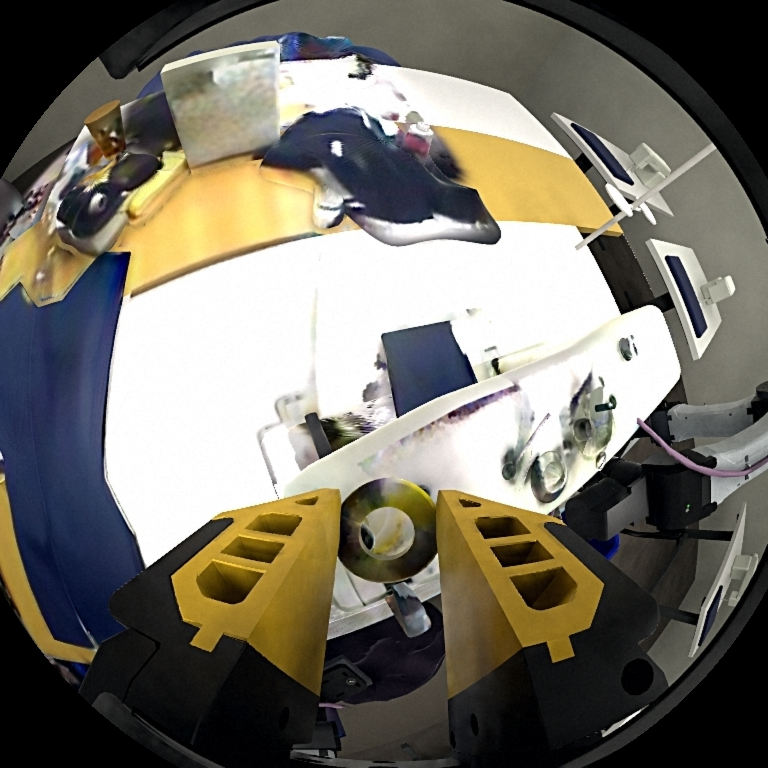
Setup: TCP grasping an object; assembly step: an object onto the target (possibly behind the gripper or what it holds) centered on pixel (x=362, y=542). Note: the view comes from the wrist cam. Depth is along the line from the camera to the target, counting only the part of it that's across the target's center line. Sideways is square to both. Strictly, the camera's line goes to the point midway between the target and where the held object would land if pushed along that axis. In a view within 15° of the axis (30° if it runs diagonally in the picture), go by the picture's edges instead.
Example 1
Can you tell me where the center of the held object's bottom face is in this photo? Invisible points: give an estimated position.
(386, 530)
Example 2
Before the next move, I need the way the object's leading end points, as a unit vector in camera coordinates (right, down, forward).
[0.03, 0.26, 0.97]
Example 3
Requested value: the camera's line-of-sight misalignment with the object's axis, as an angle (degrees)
13.1 deg
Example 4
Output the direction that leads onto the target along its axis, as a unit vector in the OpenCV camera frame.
[-0.24, 0.20, 0.95]
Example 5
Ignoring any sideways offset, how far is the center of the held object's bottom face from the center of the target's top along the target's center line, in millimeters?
16.3 mm
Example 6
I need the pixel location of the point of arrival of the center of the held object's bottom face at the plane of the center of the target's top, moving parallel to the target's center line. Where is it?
(375, 519)
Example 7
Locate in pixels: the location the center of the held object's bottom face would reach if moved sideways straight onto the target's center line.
(370, 556)
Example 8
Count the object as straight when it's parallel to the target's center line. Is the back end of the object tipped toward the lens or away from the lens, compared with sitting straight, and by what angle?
Toward the lens, 11.5°
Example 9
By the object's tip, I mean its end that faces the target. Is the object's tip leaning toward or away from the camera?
It's leaning away from the camera.
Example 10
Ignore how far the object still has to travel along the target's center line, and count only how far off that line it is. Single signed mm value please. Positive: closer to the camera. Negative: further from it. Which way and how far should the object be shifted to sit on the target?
-4.9
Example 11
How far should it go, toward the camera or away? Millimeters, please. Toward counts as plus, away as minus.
-4.9 mm
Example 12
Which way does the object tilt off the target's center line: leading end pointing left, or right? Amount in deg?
right, 11.2 deg
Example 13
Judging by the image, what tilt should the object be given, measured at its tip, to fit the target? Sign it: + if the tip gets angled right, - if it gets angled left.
-11.2°
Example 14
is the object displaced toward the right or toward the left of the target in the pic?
toward the right
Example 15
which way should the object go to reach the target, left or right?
left
